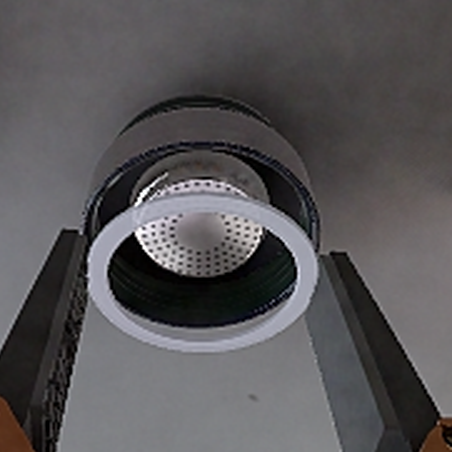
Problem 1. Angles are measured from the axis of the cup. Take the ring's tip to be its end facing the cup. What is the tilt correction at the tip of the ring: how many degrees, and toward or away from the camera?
5° away from the camera
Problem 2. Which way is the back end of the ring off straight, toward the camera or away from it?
Away from the camera, by 5°.
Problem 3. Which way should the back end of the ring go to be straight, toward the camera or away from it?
Toward the camera, by 5°.
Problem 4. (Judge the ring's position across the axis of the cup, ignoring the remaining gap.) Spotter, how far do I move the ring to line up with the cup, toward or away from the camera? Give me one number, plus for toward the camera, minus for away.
-4.7 mm
